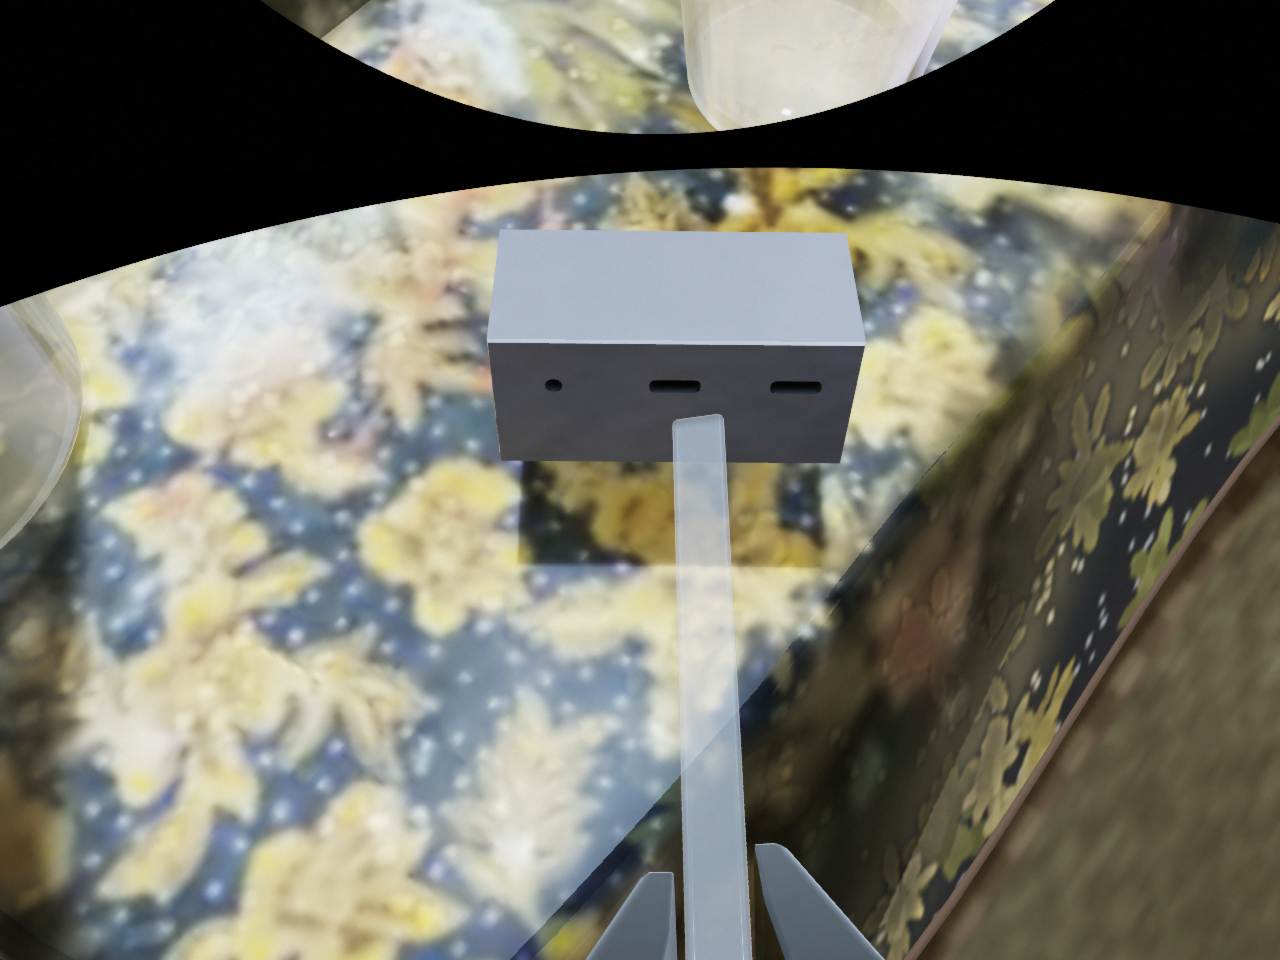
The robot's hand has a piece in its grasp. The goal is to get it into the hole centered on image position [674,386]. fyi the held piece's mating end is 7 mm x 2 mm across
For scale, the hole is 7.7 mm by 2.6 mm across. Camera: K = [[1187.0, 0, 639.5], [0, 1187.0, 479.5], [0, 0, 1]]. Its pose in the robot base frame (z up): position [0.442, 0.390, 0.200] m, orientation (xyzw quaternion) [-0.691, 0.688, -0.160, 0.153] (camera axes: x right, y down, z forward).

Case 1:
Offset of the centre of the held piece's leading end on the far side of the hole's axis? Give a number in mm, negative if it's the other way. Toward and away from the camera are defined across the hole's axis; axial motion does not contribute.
-8

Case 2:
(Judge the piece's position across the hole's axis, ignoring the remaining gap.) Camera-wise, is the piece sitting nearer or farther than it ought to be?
nearer

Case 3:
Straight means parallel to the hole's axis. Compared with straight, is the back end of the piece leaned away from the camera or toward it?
Away from the camera

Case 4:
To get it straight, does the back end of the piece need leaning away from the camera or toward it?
Toward the camera

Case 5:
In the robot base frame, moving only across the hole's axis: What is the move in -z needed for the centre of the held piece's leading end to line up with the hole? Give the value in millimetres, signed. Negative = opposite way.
8

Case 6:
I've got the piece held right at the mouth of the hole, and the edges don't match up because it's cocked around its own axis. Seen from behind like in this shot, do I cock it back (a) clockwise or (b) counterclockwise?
a

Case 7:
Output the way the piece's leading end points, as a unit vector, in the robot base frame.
[0.99, 0.01, -0.11]

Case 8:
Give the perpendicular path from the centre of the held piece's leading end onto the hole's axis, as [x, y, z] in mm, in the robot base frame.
[-2.1, 2.5, -8.0]

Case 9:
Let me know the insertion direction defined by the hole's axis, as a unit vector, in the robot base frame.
[0.97, 0.00, -0.26]

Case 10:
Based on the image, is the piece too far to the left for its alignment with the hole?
No

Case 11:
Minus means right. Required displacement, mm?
3 mm

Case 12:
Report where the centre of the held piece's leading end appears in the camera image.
(697, 418)

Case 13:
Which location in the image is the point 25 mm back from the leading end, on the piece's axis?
(704, 583)

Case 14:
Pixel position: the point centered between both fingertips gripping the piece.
(715, 907)

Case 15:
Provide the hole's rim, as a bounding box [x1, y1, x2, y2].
[649, 380, 700, 392]

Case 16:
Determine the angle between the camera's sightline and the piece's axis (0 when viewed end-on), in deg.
55

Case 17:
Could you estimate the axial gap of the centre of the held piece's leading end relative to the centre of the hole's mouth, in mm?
14

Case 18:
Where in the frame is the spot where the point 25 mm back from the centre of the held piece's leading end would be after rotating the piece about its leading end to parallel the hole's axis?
(704, 568)

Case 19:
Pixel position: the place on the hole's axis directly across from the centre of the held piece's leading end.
(676, 458)
